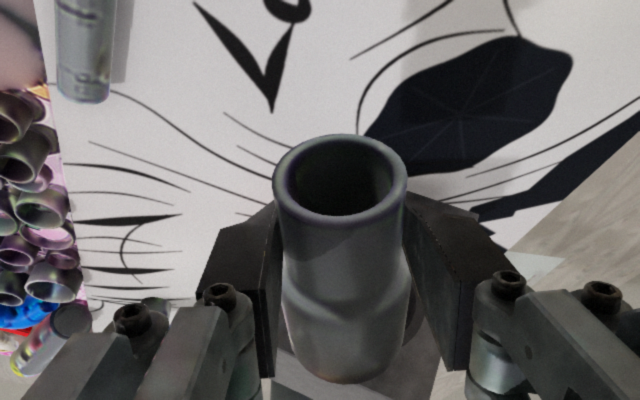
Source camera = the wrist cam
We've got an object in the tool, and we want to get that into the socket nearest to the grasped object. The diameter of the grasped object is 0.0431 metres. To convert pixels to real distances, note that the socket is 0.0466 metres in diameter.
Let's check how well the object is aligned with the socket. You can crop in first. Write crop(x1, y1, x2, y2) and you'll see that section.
crop(150, 90, 460, 400)
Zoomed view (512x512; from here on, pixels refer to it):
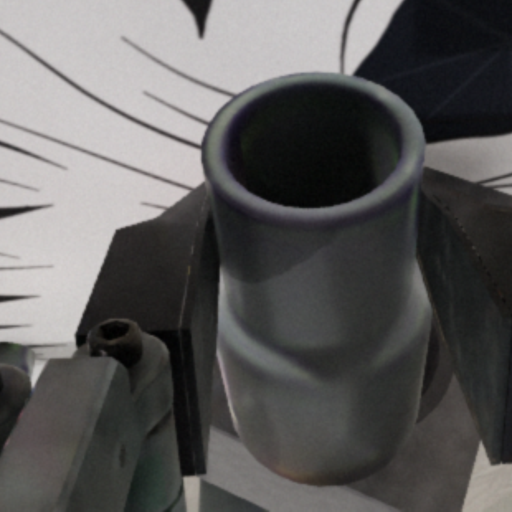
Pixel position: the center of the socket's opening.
(356, 340)
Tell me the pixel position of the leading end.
(323, 391)
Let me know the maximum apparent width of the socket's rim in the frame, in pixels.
167 px
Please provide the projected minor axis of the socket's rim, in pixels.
147 px
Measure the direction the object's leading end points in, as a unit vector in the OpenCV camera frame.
[0.07, 0.69, 0.72]
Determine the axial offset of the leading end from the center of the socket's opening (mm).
28.7 mm
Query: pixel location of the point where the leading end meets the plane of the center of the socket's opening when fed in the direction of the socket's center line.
(315, 439)
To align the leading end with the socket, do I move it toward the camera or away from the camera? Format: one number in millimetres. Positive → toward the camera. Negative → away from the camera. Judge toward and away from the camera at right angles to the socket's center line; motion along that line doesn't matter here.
-30.3
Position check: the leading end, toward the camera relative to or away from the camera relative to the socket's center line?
Toward
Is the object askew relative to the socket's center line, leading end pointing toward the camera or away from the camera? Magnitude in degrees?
Toward, 2°
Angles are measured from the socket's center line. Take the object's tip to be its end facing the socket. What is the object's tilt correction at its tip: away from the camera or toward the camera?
The tip needs 2° away from the camera.
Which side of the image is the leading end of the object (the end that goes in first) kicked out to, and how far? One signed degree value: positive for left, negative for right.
-6°
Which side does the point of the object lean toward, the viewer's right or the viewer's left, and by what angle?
The viewer's right, 6°
